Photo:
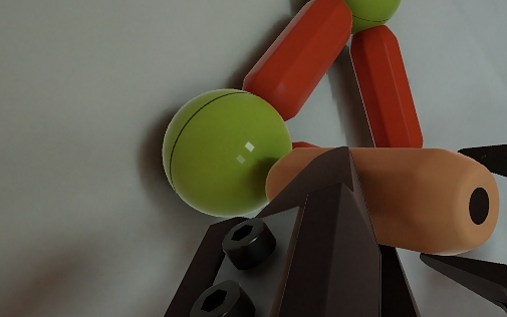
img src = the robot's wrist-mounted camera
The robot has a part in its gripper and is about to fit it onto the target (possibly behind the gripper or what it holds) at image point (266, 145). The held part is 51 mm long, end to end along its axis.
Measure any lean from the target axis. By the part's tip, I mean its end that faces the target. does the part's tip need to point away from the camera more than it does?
no
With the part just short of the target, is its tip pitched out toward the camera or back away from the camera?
Back away from the camera
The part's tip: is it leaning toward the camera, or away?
away
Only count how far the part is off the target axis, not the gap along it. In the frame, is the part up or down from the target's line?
It's down from the line in the frame.
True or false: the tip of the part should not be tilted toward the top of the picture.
True
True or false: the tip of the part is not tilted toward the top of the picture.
False
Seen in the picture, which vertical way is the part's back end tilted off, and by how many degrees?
Down, 6°
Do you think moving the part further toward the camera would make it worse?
No
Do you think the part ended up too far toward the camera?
No
